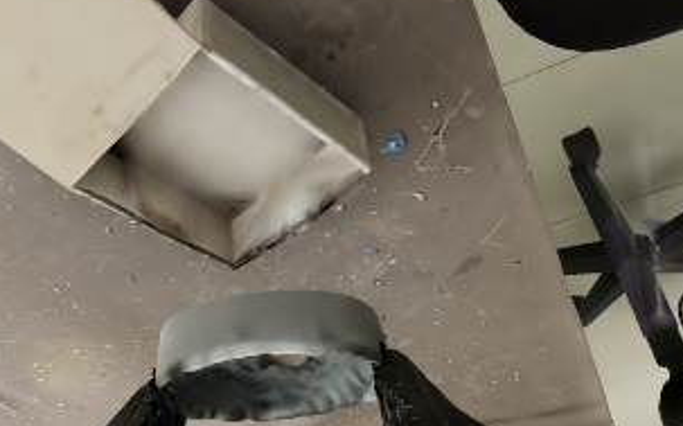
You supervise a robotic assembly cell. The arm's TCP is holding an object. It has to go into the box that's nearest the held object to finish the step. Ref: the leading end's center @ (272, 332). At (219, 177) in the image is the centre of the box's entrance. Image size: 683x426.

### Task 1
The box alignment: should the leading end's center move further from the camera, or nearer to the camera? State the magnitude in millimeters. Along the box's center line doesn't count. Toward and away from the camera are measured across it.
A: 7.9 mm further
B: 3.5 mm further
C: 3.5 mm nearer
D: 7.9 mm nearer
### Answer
D

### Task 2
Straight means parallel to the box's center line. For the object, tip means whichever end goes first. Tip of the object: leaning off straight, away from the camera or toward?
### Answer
Toward

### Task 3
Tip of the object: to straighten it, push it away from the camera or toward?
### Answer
Away

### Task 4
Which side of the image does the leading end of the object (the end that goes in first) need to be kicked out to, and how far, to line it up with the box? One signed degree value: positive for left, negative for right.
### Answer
-2°

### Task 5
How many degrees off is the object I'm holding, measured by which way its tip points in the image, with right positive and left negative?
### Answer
-2°
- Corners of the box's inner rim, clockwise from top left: (199, 50), (368, 169), (233, 267), (70, 185)
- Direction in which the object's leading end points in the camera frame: [-0.09, -0.91, 0.40]
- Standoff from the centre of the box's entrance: 39.5 mm
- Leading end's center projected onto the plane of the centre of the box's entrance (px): (263, 198)
